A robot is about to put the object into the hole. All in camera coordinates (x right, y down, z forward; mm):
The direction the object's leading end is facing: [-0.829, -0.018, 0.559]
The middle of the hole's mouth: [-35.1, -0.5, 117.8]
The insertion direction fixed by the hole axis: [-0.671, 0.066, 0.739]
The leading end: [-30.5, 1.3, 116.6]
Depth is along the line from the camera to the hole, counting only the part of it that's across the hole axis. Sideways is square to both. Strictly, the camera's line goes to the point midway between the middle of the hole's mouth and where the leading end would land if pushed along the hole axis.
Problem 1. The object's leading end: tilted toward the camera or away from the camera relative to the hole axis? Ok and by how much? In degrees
Toward, 13.2°
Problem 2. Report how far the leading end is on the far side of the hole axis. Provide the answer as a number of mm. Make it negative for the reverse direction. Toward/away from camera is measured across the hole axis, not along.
2
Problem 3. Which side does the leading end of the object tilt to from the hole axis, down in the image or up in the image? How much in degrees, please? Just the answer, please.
Up, 6.4°
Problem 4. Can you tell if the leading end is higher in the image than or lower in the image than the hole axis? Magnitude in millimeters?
Lower, 2 mm
